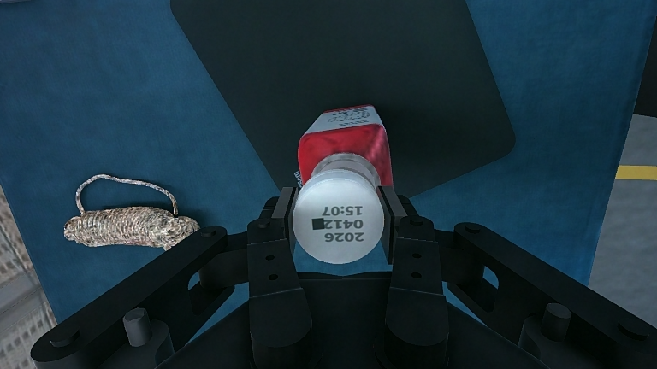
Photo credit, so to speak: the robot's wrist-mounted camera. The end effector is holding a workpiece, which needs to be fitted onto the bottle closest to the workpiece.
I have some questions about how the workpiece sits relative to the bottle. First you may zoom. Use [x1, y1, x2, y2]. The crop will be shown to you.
[290, 130, 420, 260]
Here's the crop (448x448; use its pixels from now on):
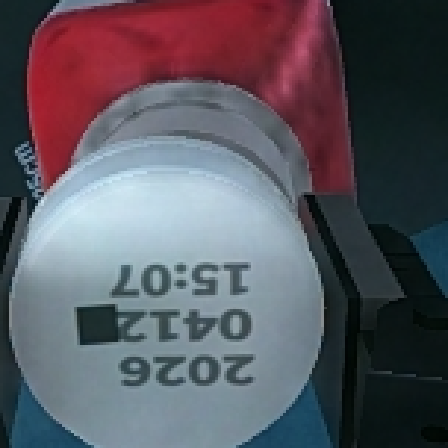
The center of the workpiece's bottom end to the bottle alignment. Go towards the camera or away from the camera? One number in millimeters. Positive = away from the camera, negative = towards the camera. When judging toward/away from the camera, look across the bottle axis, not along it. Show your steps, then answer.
Leading end at (163, 277), bottle at (183, 239)
Gap along the axis ≈ 12.2 mm
Pushed straight on, it lands at (169, 244)
Its miss has a component of 6.9 px away from the camera
Scale that way ≈ 6.25 px/mm
Offset = 6.9 / 6.25 = 1.1 mm
Final answer: -1.1
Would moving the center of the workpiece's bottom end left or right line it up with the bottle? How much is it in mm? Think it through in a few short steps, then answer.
Leading end at (163, 277), bottle at (183, 239)
Gap along the axis ≈ 12.2 mm
Pushed straight on, it lands at (169, 244)
Its miss has a component of 13.9 px left
Scale that way ≈ 6.75 px/mm
Offset = 13.9 / 6.75 = 2.1 mm
Final answer: 2.1 mm right
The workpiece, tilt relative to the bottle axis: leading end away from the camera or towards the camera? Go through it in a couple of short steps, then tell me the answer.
If it were straight, the workpiece would be seen about 24° from end-on
It's seen about 19° from end-on
Its tail end leans 24 - 19 = 5° towards the camera, so its leading end points away from the camera
Final answer: Away
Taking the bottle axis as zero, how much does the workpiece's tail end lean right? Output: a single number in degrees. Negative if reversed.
5
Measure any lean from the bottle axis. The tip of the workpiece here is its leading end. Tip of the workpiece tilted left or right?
Left
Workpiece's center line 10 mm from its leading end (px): (165, 303)
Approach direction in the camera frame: [0.09, -0.33, 0.94]
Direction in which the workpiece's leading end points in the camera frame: [0.00, -0.26, 0.97]
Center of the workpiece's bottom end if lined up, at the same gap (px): (179, 272)
